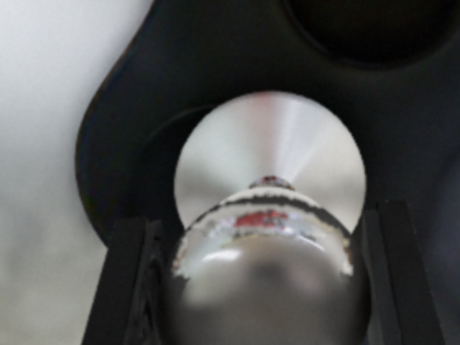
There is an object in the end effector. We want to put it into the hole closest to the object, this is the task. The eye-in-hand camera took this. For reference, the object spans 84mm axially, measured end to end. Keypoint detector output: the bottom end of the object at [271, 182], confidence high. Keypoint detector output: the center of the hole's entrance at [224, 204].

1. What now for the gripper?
Swing the object's back end 4 degrees toward the viewer, pivoting on its leading end. Move the object 13.4 mm to the left and 12.9 mm away from the viewer. Then slide it straight in.

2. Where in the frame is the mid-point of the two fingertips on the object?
[267, 256]

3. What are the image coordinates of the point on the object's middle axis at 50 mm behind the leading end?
[268, 249]

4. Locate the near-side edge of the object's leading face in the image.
[288, 92]

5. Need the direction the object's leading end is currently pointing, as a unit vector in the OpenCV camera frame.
[-0.06, -0.15, 0.99]

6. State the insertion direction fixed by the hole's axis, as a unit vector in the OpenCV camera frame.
[-0.06, -0.08, 1.00]

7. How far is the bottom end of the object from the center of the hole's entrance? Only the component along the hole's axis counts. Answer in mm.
11.2 mm

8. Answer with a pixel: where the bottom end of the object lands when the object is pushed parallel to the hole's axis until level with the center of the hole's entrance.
[271, 173]

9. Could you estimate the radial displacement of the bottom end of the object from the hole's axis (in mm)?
18.6 mm
